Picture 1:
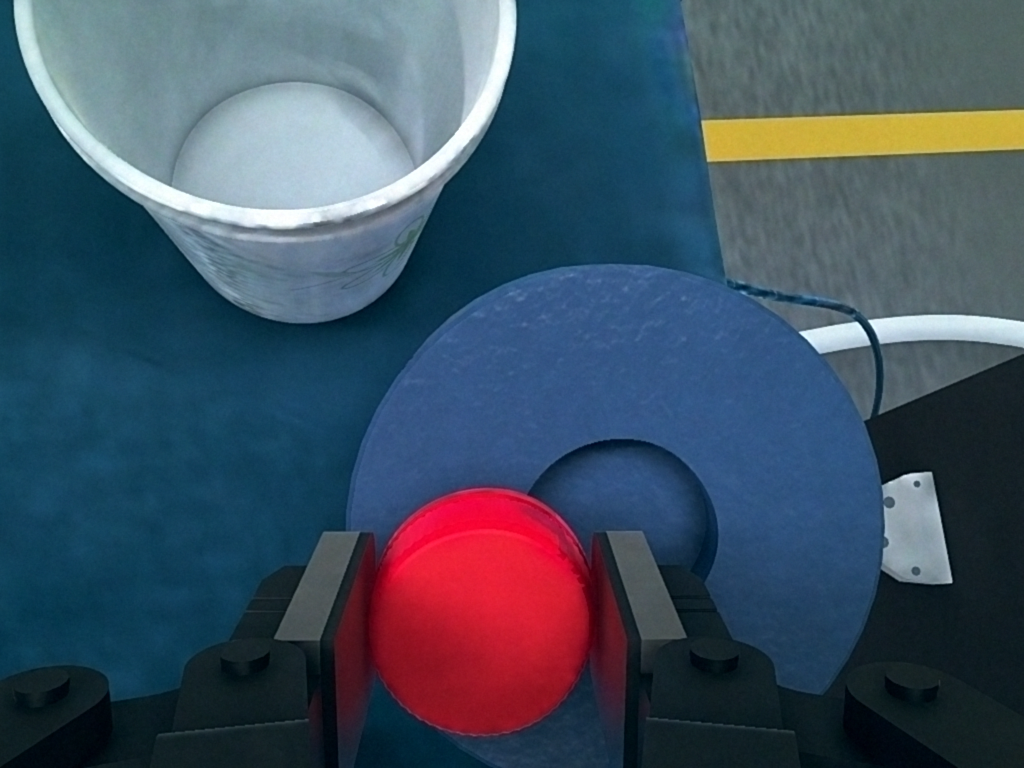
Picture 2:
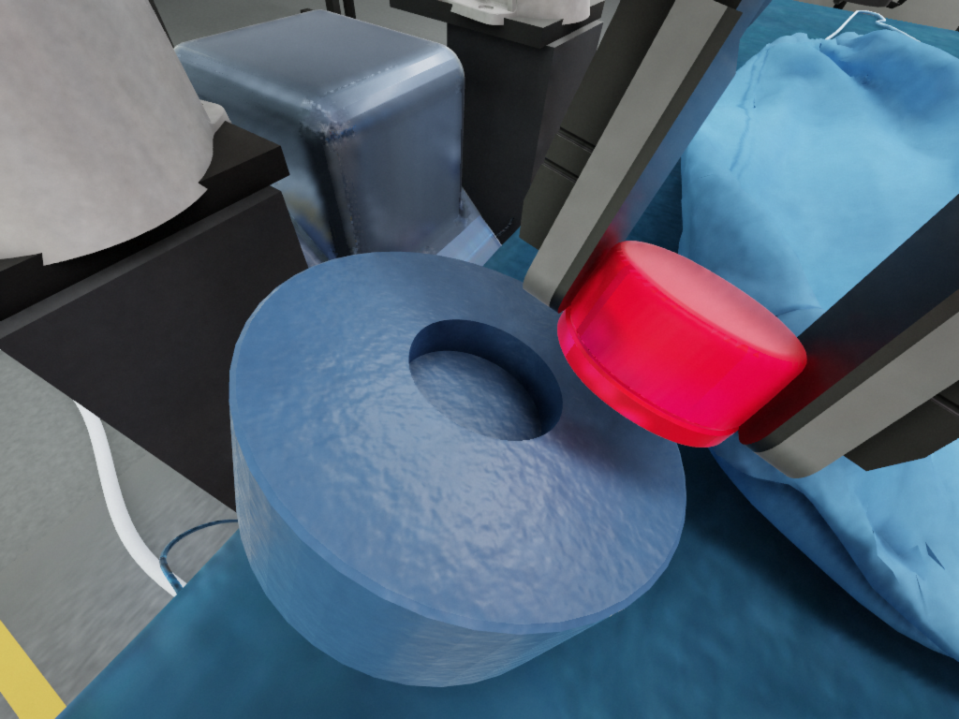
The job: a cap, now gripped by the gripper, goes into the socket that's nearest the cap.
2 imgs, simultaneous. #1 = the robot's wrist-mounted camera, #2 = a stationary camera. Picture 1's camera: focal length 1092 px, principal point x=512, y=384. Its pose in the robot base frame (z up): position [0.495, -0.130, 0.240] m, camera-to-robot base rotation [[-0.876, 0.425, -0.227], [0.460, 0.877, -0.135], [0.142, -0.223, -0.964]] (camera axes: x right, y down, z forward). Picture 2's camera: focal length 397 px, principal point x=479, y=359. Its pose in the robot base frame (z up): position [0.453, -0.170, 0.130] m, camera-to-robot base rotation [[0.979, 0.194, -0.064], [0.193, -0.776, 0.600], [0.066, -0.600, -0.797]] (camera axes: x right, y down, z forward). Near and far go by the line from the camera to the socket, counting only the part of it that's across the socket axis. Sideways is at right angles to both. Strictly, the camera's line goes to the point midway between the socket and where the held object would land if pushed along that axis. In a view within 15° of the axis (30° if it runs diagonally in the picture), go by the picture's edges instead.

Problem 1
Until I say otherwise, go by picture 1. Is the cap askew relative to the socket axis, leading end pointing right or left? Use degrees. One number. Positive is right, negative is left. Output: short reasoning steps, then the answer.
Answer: Leading end at x=484, y=591
10 mm back along its center line: x=483, y=616
If it were straight, that would be at x=484, y=613
The difference has a component of 2.1 px left
At about 7.29 px/mm, that's 2.1 / 7.29 = 0.3 mm
Its back end leans asin(0.3 / 10) = 2° that way, so its leading end points right
Answer: 2

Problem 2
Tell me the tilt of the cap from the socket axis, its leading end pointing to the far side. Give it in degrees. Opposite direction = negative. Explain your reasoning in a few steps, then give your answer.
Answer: Leading end at x=484, y=591
10 mm back along its center line: x=483, y=616
If it were straight, that would be at x=484, y=613
The difference has a component of 3.5 px to the far side
At about 7.08 px/mm, that's 3.5 / 7.08 = 0.5 mm
Its back end leans asin(0.5 / 10) = 3° that way, so its leading end points to the near side
Answer: -3

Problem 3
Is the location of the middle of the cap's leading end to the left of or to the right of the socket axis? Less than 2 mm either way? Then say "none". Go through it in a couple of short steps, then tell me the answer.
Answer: Leading end at x=484, y=591, socket at x=617, y=537
Gap along the axis ≈ 17.5 mm
Pushed straight in, it lands at x=483, y=559
Its miss has a component of 135.0 px left
Scale that way ≈ 6.16 px/mm
Offset = 135.0 / 6.16 = 21.9 mm
Answer: Left
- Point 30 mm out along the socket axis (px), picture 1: x=645, y=591
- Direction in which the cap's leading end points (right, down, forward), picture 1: [-0.01, -0.16, 0.99]
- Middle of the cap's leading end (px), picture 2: x=639, y=369
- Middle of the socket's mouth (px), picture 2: x=489, y=372
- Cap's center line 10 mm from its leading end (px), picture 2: x=680, y=324
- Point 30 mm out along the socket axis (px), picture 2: x=560, y=239
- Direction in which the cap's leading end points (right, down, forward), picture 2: [-0.39, 0.71, 0.58]
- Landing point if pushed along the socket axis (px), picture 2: x=585, y=431
